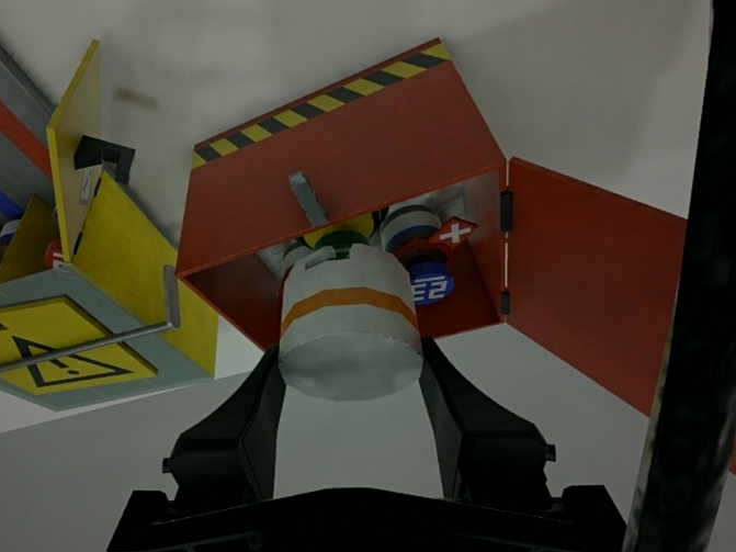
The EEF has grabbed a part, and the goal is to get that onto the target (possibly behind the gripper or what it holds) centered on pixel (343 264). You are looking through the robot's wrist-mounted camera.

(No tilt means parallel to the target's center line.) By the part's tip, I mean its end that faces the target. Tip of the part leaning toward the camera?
No
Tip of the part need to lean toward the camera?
Yes
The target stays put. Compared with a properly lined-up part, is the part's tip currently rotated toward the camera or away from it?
The tip is rotated 3.9° away from the camera.
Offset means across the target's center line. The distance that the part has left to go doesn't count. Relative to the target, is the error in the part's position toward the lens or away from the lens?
Toward the lens
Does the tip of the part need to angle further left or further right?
Further left
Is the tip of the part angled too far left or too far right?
Too far right
